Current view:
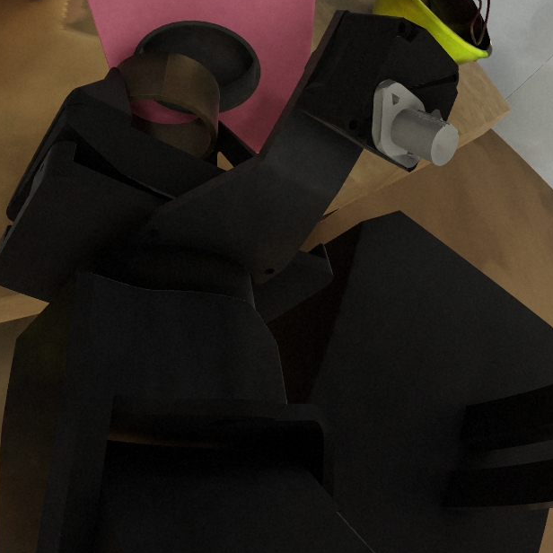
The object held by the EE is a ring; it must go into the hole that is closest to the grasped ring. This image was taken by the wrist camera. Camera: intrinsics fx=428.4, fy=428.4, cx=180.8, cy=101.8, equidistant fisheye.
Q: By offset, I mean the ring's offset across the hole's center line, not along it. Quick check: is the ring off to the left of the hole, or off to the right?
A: It's off to the left.

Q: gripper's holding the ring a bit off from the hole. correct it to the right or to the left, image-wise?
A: to the right

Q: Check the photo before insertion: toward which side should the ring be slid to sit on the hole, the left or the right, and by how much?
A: The right, 13.9 mm

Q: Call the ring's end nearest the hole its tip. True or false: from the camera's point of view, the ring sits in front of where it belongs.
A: False

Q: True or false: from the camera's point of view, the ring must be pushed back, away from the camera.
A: False

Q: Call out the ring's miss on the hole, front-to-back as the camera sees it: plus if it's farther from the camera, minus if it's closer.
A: +14.5 mm
